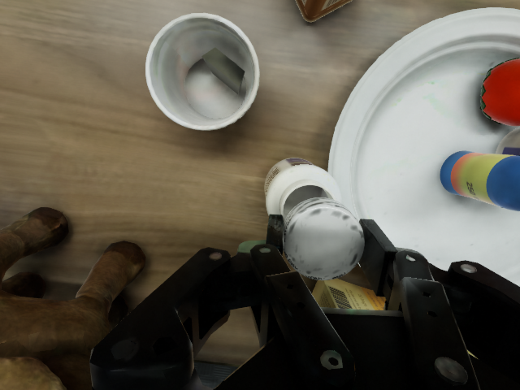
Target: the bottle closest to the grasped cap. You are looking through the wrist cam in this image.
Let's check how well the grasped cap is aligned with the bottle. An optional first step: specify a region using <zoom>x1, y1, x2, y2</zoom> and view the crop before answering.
<zoom>240, 180, 400, 340</zoom>
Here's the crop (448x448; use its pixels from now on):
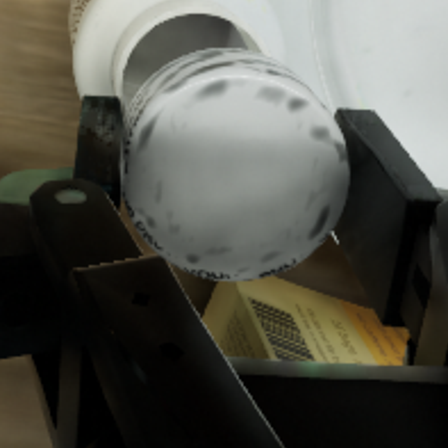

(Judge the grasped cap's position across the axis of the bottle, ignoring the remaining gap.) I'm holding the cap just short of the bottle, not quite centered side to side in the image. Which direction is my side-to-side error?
Rightward.

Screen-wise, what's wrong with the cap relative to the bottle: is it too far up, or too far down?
It's too far down on the screen.

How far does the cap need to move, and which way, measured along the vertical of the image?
10.0 mm toward the top

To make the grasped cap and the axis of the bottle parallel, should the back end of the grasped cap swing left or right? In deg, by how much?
3 degrees right

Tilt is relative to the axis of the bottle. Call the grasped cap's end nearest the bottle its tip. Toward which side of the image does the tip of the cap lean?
Right

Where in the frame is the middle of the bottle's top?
(195, 86)

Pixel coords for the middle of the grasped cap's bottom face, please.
(222, 145)

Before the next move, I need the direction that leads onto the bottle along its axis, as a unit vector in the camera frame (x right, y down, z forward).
[0.00, -0.19, 0.98]

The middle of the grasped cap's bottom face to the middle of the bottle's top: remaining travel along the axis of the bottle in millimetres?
5.4 mm

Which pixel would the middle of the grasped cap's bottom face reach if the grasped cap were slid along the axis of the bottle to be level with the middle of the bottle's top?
(217, 136)

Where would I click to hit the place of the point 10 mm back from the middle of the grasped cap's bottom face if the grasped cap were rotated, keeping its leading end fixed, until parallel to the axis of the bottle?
(232, 161)

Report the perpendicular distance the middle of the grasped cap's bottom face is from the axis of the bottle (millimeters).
10.9
